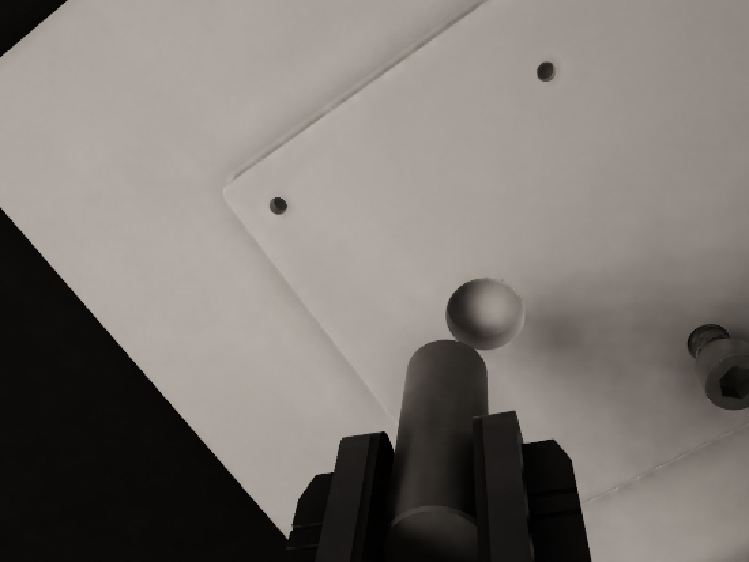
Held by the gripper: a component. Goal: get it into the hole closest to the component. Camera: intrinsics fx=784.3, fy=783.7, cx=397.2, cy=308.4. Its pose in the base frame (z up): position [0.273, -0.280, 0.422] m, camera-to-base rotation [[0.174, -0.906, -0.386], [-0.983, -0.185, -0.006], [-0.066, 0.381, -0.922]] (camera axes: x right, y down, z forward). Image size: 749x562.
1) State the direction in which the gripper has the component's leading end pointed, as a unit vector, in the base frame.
[0.07, -0.01, -1.00]
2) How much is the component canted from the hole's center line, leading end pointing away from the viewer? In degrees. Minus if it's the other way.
-4
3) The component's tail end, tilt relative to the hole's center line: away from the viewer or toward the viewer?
Away
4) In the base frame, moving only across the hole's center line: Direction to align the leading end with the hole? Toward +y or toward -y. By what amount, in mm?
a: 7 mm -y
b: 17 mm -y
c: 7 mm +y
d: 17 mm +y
a
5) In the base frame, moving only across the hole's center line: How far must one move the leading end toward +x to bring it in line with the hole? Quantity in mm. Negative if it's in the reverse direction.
5
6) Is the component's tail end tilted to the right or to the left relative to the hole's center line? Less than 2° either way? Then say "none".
none
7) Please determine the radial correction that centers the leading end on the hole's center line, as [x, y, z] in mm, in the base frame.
[5.1, -7.5, 0.0]
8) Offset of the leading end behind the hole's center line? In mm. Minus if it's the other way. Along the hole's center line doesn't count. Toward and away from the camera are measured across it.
3
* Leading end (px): (446, 373)
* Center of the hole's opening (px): (485, 315)
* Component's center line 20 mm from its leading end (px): (443, 432)
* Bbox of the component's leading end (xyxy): [406, 338, 487, 407]
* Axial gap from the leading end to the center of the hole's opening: 22 mm
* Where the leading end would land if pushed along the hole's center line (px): (447, 329)
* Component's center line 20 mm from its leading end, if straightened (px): (445, 425)
